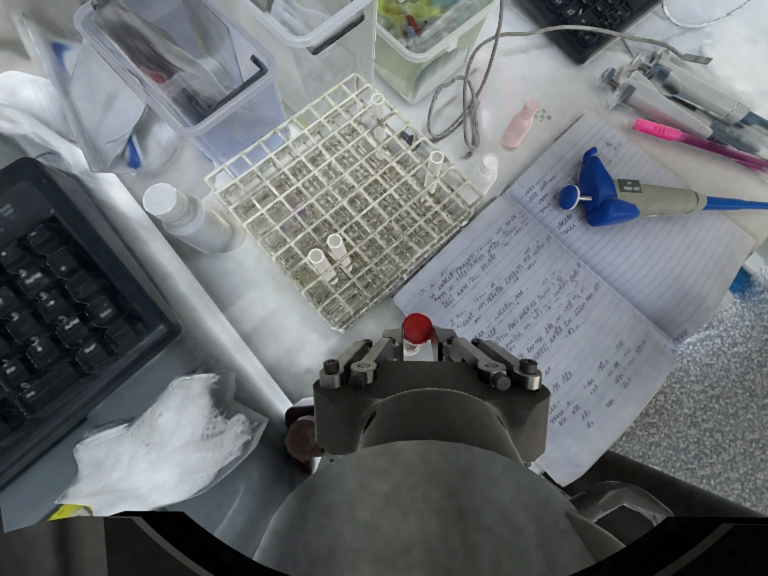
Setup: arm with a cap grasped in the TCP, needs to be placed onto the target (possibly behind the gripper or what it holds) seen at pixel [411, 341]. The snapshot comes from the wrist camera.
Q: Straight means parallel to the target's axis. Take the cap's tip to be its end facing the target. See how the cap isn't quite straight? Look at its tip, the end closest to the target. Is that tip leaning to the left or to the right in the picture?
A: Right
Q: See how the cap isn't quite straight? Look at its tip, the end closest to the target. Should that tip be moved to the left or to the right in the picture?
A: Left
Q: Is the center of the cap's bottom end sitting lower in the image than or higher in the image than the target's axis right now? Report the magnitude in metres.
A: 0.0074 m higher
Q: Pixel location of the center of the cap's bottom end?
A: (416,330)
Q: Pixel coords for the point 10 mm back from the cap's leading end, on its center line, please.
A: (416,328)
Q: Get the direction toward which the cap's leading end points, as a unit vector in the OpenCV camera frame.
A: [0.08, 0.26, 0.96]
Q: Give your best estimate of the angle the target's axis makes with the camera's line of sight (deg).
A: 7
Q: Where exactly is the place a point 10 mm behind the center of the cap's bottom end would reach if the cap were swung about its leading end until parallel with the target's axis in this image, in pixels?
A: (418,329)
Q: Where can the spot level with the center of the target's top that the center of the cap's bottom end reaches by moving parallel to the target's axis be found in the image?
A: (413,332)
